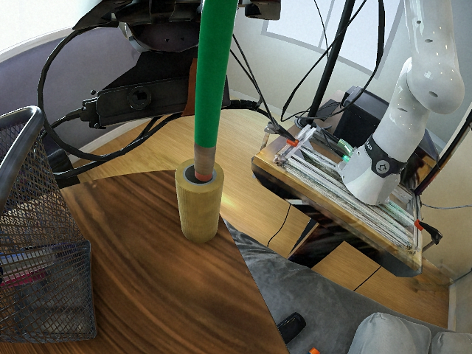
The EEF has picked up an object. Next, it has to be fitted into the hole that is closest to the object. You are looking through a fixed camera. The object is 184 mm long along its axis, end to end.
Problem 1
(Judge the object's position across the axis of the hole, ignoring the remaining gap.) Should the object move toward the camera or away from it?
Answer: away
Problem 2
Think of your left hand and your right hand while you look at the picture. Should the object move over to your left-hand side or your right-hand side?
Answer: It should move over to the left-hand side.
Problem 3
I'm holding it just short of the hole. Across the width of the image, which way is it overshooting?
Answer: To the right.
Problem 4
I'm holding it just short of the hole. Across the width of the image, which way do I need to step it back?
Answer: To the left.
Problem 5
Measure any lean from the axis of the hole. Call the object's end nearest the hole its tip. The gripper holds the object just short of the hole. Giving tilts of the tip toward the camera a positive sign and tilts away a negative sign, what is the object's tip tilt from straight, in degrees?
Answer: -8.4°
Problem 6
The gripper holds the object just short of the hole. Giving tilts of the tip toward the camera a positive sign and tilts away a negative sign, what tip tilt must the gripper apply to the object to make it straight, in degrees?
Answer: +8.4°
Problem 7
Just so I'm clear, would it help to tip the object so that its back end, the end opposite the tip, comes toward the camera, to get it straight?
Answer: No
